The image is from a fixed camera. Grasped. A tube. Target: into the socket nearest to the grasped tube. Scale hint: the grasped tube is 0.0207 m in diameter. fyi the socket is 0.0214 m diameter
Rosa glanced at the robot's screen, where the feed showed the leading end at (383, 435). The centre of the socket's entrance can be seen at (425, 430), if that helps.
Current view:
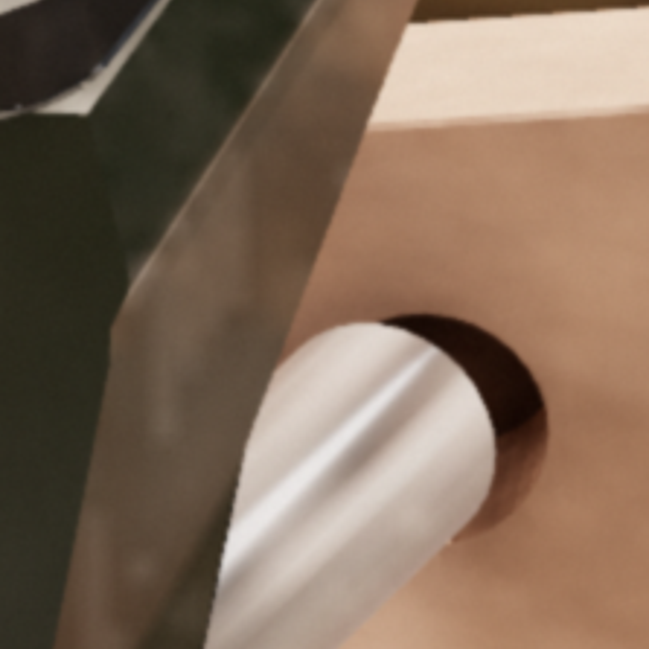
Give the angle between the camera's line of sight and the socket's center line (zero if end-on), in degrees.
22°
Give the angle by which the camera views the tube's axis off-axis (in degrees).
33°
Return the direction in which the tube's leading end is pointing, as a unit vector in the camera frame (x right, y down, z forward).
[0.27, -0.30, 0.92]
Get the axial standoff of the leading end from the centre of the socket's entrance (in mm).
5 mm
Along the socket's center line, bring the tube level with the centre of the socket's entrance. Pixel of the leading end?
(391, 414)
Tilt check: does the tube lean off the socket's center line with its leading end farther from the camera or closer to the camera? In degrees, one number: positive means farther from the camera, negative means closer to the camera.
-7
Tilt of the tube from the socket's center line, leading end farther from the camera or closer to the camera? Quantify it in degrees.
closer, 7°
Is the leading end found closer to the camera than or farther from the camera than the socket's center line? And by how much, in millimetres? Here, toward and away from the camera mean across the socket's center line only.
0 mm
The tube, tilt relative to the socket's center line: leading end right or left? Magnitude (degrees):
right, 14°
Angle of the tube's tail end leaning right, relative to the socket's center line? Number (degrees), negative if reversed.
-14
